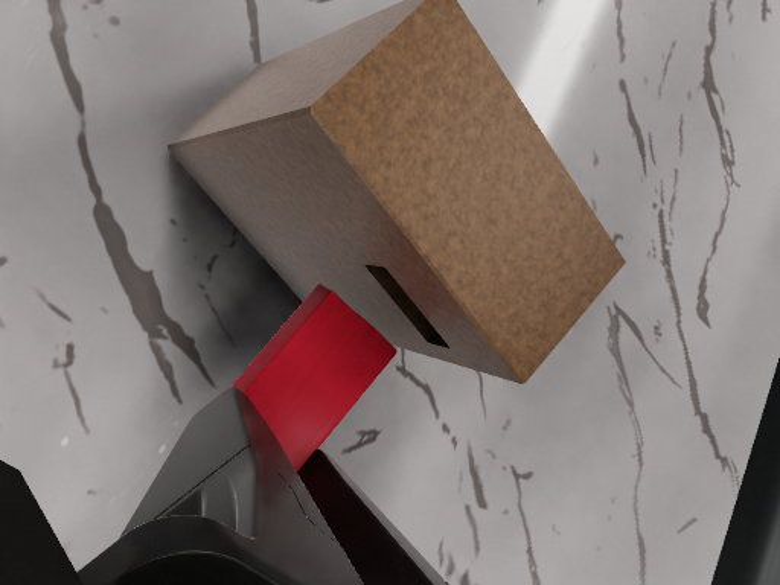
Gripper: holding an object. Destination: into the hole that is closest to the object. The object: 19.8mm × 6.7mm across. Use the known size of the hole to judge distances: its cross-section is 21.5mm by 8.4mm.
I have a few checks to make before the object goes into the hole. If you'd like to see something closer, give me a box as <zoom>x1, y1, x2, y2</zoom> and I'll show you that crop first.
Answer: <zoom>220, 180, 510, 470</zoom>
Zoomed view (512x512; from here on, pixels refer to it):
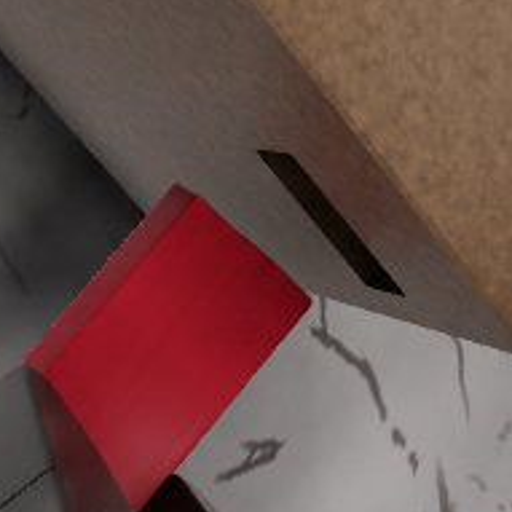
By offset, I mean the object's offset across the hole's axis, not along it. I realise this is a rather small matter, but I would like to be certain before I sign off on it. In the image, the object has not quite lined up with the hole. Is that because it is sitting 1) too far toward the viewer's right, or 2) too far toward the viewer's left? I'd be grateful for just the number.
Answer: 2
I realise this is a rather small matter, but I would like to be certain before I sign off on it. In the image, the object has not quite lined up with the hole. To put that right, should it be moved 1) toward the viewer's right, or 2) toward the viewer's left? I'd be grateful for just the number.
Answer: 1
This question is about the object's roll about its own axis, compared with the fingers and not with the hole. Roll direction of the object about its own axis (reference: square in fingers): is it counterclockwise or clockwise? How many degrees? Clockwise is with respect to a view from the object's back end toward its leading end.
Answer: Counterclockwise, 2°
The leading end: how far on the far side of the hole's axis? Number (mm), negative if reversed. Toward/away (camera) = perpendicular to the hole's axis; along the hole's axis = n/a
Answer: +4.7
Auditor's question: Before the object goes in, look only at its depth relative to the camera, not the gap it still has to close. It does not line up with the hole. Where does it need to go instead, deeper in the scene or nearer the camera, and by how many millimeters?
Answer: Nearer the camera, 4.7 mm
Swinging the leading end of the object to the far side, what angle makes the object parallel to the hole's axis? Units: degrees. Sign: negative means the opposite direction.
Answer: +10
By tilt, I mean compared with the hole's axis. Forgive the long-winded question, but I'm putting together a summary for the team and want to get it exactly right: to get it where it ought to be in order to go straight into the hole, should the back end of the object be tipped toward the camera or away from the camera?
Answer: Toward
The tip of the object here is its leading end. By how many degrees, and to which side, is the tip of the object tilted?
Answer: 3° to the left
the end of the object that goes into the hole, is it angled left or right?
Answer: left
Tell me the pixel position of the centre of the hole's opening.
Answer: (330, 223)
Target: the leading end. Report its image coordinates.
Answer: (247, 240)
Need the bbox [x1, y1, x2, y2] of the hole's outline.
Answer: [253, 148, 407, 297]
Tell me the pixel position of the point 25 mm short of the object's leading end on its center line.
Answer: (98, 419)
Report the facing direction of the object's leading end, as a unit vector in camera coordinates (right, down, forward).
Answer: [0.63, -0.76, 0.12]
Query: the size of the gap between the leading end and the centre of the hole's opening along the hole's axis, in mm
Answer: 6.5 mm
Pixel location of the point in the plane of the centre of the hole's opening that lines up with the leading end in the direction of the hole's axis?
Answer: (286, 199)
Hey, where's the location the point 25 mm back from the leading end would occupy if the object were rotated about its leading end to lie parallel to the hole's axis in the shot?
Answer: (87, 410)
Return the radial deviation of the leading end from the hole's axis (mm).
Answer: 7.1 mm
